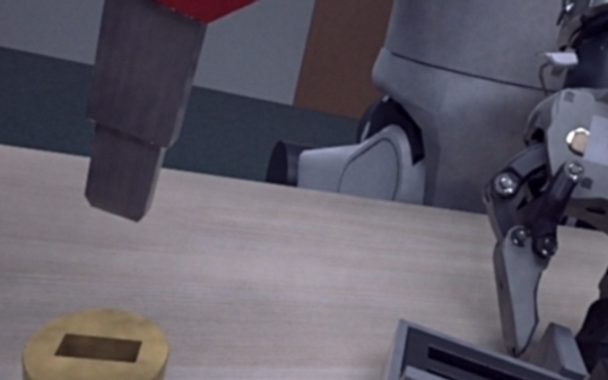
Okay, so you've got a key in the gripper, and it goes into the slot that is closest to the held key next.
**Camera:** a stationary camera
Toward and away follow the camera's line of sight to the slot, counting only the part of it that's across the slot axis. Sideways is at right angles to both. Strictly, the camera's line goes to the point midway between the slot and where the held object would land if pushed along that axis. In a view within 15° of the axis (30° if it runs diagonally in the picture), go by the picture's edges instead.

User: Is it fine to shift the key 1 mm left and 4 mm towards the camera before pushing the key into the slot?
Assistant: Not yet. Swing the key's upper end 6° left and 9° away from the camera, pivoting on its leading end. Turn it 8° counterclockwise, as seen from its upper end. Then make that move, and slide it straight in.
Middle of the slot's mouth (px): [100, 348]
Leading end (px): [115, 213]
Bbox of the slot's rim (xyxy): [53, 333, 142, 363]
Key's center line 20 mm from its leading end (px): [134, 127]
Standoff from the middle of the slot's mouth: 32 mm
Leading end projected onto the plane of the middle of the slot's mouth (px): [106, 336]
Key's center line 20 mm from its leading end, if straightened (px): [123, 119]
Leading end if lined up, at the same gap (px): [109, 221]
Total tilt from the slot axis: 10°
